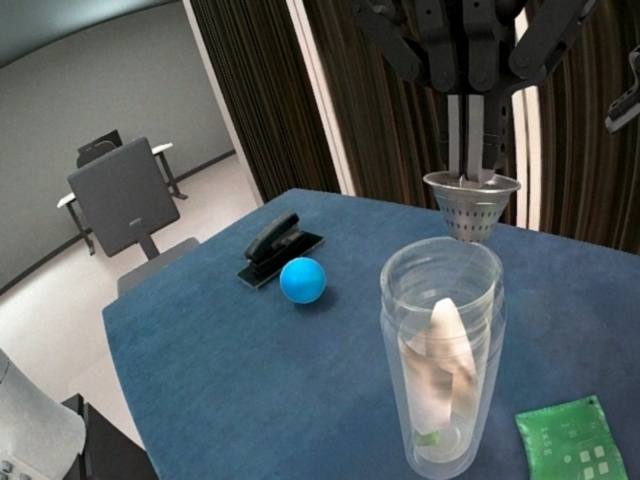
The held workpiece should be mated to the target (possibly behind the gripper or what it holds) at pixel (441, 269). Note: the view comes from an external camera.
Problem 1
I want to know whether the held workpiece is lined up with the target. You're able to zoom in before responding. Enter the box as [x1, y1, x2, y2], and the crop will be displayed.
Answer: [350, 90, 620, 360]
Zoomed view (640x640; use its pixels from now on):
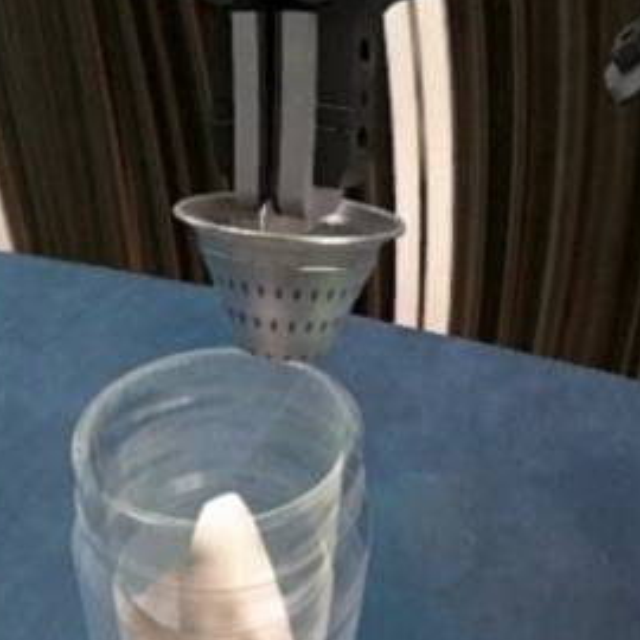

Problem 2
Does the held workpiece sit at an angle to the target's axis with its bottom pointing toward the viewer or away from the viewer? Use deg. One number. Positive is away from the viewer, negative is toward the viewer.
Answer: -12

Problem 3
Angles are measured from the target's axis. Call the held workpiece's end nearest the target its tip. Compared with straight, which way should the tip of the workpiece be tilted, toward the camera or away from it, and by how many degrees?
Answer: Away from the camera, 12°

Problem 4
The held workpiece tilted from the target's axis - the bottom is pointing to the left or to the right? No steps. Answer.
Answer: left

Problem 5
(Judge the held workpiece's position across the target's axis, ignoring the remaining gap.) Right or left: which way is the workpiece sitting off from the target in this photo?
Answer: right

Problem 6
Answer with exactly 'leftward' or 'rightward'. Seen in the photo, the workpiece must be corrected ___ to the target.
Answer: leftward

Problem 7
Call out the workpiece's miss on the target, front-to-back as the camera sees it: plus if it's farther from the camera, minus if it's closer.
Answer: +22.0 mm

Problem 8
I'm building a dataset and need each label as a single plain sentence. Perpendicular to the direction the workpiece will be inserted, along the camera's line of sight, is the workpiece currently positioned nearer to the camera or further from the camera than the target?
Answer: It is positioned further from the camera.
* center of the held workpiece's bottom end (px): (281, 343)
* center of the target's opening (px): (216, 425)
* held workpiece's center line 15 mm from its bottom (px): (286, 272)
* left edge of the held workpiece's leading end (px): (230, 340)
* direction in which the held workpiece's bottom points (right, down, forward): [0.07, 0.93, 0.36]
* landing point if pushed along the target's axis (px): (281, 356)
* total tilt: 14 degrees
